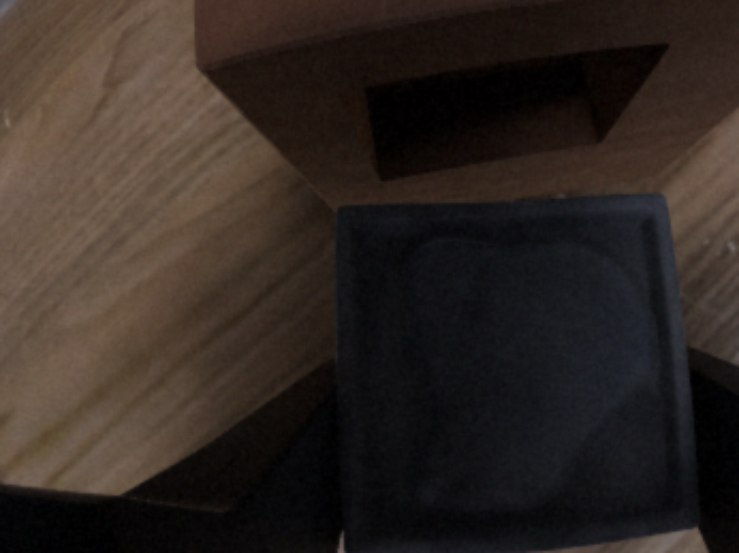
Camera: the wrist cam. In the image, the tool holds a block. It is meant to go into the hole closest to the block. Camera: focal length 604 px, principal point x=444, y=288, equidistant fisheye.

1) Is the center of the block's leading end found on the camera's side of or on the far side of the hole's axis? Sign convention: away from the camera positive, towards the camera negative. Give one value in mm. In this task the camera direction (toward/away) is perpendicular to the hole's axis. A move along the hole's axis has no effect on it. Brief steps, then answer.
Leading end at x=494, y=246, hole at x=499, y=121
Gap along the axis ≈ 24.0 mm
Pushed straight in, it lands at x=471, y=134
Its miss has a component of 7.0 px away from the camera
Scale that way ≈ 1.57 px/mm
Offset = 7.0 / 1.57 = 4.5 mm
Final answer: 4.5
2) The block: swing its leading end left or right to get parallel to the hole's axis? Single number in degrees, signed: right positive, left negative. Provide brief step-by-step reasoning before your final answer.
Leading end at x=494, y=246
50 mm back along its center line: x=510, y=499
If it were straight, that would be at x=539, y=487
The difference has a component of 28.3 px left
At about 5.1 px/mm, that's 28.3 / 5.1 = 5.5 mm
Its tail end leans asin(5.5 / 50) = 6° that way, so its leading end points right
Final answer: -6
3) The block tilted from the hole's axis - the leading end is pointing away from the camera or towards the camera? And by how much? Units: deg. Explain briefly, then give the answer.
If it were straight, the block would be seen about 82° from end-on
It's seen about 72° from end-on
Its tail end leans 82 - 72 = 10° towards the camera, so its leading end points away from the camera
Final answer: away, 10°
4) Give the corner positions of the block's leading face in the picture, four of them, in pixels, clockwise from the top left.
x=334, y=201, x=667, y=188, x=596, y=275, x=376, y=286
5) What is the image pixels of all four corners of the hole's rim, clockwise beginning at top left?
x=336, y=93, x=672, y=42, x=600, y=143, x=380, y=182
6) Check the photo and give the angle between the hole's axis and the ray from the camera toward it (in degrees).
71°
